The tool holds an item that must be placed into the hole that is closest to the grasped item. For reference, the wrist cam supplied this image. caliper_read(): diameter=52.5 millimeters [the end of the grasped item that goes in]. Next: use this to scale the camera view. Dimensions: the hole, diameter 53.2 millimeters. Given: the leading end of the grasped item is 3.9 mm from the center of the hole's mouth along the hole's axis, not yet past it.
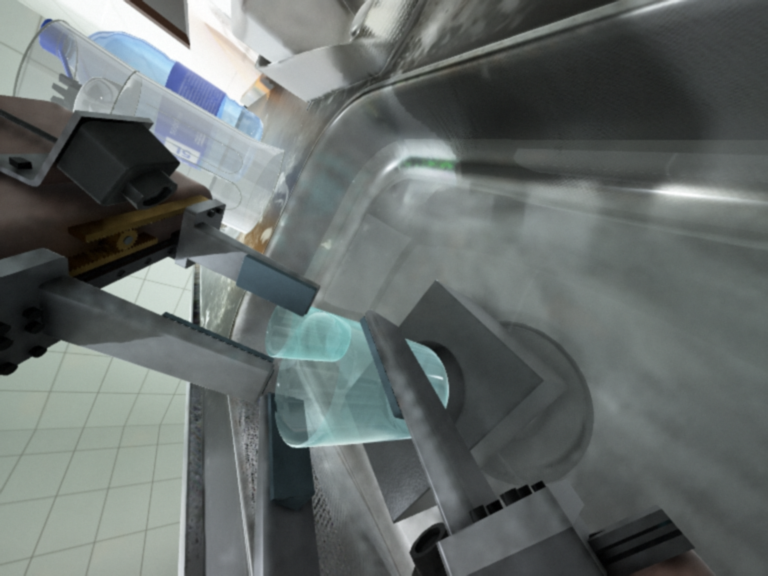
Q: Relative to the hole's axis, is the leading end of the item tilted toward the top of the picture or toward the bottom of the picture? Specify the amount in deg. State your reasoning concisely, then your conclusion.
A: Leading end at (414, 388)
50 mm back along its center line: (344, 378)
If it were straight, that would be at (346, 383)
The difference has a component of 5.1 px toward the top of the picture
At about 2.26 px/mm, that's 5.1 / 2.26 = 2.3 mm
Its tail end leans asin(2.3 / 50) = 3° that way, so its leading end points toward the bottom of the picture
So: Down, 3°
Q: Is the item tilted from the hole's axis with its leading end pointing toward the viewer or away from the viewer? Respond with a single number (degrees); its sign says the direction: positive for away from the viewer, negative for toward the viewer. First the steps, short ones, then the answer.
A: If it were straight, the item would be seen about 39° from end-on
It's seen about 41° from end-on
Its tail end leans 41 - 39 = 2° away from the viewer, so its leading end points toward the viewer
So: -2
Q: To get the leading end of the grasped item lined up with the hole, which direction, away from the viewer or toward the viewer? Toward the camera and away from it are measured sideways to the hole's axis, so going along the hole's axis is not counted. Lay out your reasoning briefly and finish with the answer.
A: Leading end at (414, 388), hole at (423, 385)
Gap along the axis ≈ 3.9 mm
Pushed straight in, it lands at (418, 388)
Its miss has a component of 5.6 px away from the viewer
Scale that way ≈ 1.36 px/mm
Offset = 5.6 / 1.36 = 4.1 mm
So: Toward
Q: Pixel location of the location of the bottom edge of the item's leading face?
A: (411, 435)
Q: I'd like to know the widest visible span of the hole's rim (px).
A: 97 px
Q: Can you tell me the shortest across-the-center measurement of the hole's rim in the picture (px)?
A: 74 px
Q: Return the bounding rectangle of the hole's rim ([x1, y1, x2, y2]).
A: [390, 340, 465, 437]
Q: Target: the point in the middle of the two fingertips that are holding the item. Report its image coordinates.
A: (328, 363)
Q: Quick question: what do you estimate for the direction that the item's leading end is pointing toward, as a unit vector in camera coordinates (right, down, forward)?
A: [0.73, 0.32, 0.61]
